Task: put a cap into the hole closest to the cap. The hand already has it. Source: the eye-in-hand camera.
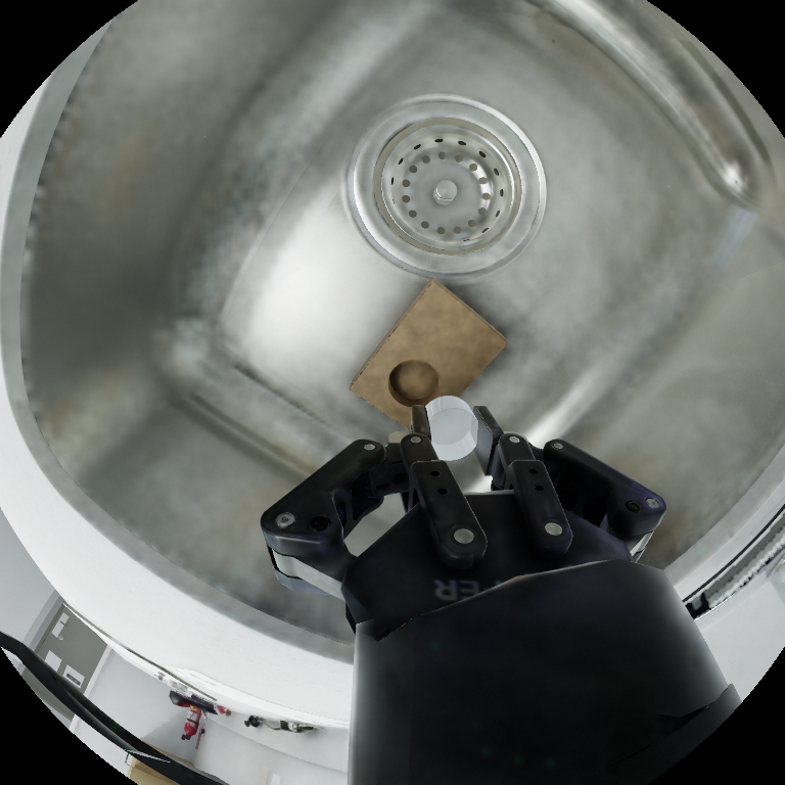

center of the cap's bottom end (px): [446, 421]
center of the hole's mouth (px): [414, 384]
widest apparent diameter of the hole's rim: 52 px
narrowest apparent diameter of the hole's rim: 47 px
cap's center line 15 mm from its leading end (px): [451, 433]
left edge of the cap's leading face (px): [419, 424]
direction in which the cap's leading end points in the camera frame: [0.00, -0.32, 0.95]
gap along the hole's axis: 21.9 mm
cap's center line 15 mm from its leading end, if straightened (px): [448, 436]
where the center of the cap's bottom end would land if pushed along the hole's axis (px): [443, 402]
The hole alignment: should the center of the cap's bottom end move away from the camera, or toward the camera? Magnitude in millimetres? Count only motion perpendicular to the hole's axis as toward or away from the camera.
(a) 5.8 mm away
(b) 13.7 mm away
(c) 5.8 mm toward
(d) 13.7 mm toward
d
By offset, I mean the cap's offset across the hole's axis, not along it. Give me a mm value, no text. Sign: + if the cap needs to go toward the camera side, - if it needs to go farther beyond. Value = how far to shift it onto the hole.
13.7
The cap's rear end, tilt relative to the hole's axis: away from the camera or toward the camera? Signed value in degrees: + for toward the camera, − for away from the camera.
+7
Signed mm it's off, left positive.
-16.8 mm
